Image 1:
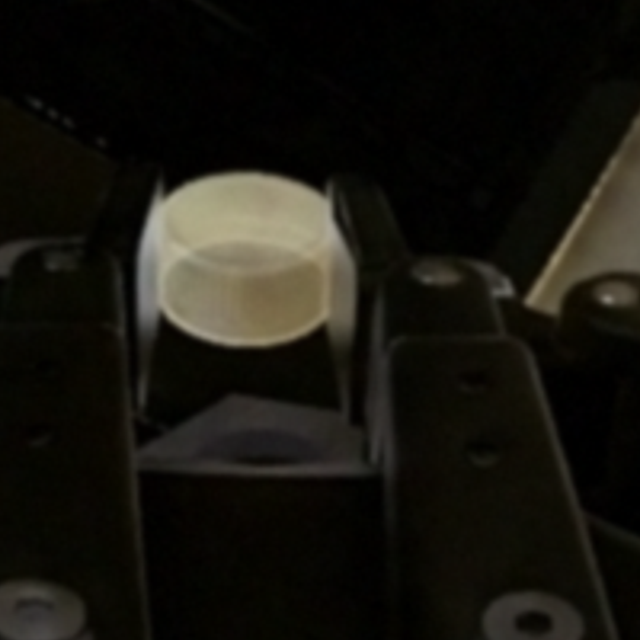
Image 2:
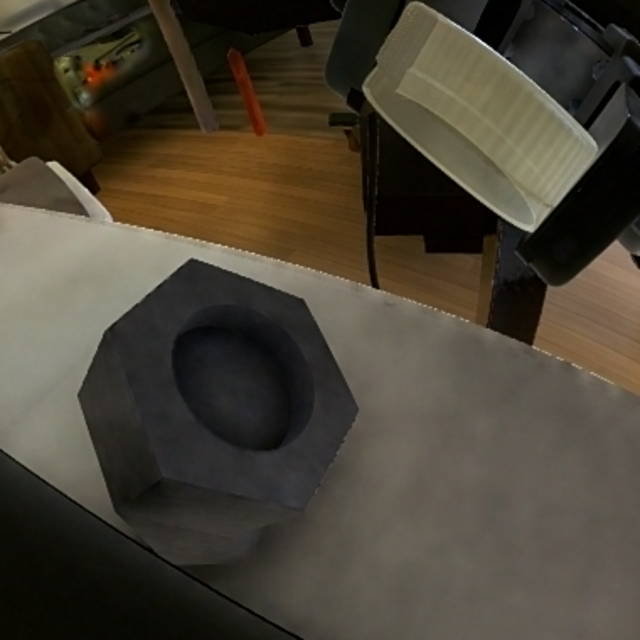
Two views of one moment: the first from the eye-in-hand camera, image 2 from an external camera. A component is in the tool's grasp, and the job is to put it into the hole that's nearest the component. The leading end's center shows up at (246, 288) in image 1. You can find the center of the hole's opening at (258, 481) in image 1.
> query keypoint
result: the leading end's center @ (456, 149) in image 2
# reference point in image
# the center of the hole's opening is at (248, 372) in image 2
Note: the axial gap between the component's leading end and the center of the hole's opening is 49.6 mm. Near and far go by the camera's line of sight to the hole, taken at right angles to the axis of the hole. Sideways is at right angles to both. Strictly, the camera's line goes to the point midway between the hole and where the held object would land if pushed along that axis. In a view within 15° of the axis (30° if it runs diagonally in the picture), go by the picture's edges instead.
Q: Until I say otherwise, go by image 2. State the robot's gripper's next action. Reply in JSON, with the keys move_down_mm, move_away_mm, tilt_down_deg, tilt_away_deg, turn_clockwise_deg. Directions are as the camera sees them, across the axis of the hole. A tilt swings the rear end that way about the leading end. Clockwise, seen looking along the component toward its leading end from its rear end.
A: {"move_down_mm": 0.3, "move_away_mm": -6.9, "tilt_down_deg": 5, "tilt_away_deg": -2, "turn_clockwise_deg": 0}
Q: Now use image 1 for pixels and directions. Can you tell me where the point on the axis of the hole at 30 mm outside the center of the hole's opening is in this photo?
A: (248, 359)
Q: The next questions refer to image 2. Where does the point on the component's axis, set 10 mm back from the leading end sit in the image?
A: (498, 85)
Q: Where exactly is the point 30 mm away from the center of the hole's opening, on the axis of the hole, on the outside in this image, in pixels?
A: (352, 268)
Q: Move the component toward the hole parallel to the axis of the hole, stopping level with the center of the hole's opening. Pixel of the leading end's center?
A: (267, 351)
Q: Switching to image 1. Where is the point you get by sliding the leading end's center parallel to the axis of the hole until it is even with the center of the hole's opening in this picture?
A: (264, 508)
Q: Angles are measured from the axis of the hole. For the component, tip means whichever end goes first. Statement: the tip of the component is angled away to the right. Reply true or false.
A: false
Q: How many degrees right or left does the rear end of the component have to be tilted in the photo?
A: 5° left.
